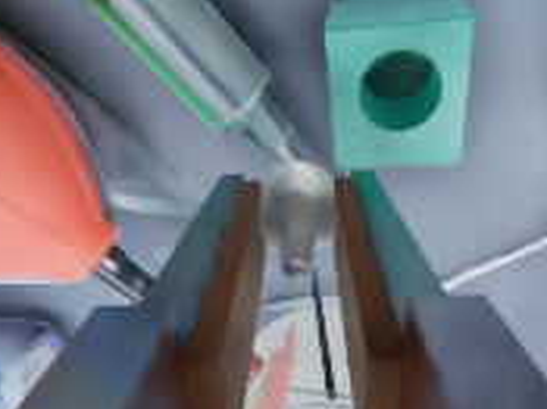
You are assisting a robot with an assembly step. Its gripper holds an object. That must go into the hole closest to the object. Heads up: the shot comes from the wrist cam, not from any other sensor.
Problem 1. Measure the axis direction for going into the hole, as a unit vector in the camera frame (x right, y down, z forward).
[0.12, -0.62, 0.78]
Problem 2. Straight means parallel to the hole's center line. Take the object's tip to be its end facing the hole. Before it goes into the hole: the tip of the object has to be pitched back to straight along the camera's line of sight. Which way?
Away from the lens
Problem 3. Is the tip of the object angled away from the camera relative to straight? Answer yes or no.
no
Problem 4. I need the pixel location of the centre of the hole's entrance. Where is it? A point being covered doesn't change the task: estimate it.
(399, 92)
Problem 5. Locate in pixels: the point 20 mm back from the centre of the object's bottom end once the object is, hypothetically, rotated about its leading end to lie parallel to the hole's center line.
(282, 266)
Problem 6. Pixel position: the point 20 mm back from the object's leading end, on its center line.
(295, 270)
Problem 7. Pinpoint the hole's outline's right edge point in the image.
(442, 94)
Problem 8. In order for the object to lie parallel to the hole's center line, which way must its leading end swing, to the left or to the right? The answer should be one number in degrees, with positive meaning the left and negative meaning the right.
-6
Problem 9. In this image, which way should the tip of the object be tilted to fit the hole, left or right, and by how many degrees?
Right, 6 degrees
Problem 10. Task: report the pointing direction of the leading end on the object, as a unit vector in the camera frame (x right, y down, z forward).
[0.02, -0.64, 0.77]
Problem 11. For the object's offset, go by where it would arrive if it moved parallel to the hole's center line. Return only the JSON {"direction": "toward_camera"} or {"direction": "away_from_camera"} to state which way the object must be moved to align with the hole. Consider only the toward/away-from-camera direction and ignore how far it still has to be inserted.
{"direction": "toward_camera"}
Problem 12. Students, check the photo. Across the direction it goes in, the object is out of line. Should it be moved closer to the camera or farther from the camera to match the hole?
Closer
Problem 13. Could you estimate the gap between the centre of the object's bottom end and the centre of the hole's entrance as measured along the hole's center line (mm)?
22.5
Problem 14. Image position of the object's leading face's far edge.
(298, 222)
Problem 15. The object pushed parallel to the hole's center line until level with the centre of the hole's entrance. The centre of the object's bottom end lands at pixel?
(311, 137)
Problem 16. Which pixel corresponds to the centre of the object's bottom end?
(298, 193)
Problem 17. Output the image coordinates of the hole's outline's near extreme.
(405, 49)
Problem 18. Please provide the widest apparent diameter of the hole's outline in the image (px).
87
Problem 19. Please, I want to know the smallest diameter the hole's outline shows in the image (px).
79
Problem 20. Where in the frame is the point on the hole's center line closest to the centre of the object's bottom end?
(406, 144)
